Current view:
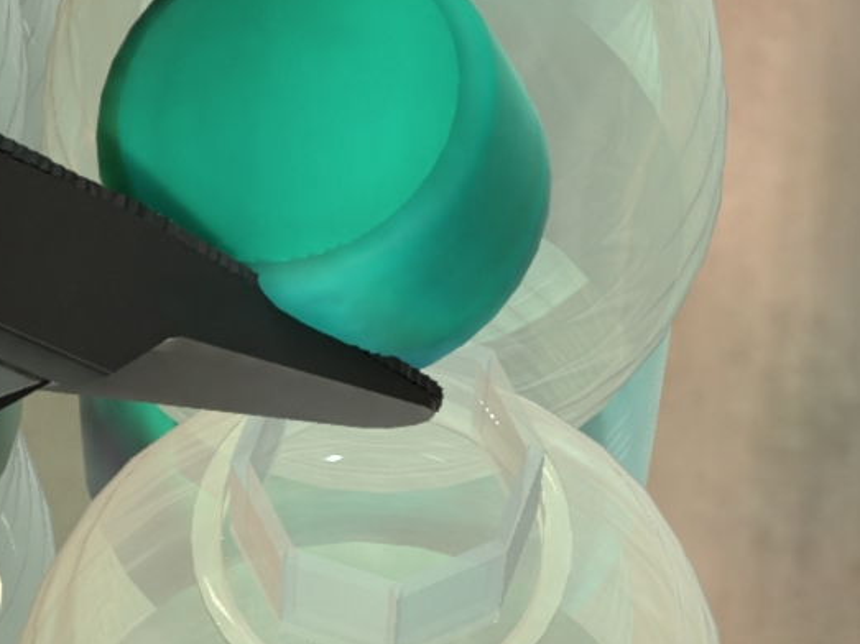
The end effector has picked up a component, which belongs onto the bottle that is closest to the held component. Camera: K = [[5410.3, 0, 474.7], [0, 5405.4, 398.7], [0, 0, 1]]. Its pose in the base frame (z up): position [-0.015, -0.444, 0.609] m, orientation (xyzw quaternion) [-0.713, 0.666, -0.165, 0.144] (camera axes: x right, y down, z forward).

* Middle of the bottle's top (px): (387, 454)
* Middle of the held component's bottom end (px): (354, 203)
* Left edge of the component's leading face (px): (158, 217)
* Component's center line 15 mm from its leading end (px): (297, 116)
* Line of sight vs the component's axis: 30.1°
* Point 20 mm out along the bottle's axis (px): (395, 347)
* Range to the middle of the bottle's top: 43.8 cm
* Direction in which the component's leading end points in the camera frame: [0.26, 0.39, 0.89]
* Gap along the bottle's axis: 37 mm
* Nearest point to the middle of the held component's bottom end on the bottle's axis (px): (402, 248)
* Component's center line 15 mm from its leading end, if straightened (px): (359, 109)
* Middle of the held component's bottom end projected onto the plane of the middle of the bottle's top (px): (343, 412)
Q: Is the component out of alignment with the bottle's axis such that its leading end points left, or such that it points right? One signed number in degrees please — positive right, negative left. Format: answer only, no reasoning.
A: 17.2
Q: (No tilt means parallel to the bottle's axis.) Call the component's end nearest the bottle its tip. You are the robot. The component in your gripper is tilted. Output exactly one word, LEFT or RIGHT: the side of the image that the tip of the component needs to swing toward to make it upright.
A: LEFT
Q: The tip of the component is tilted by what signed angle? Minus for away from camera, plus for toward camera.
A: -2.3°
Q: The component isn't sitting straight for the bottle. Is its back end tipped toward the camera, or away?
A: Toward
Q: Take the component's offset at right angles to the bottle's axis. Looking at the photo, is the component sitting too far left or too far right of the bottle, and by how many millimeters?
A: Too far left, 4 mm
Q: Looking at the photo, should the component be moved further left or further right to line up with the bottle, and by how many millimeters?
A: Further right, 4 mm
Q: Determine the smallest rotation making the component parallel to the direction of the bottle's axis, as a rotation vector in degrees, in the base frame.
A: [17, 2, 0]
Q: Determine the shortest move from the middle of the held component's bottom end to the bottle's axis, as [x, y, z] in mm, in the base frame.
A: [-3.5, -3.8, 0.0]
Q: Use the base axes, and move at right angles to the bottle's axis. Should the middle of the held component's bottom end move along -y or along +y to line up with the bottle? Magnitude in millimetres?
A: -y, 4 mm
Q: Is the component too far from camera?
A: Yes
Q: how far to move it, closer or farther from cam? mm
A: closer, 4 mm
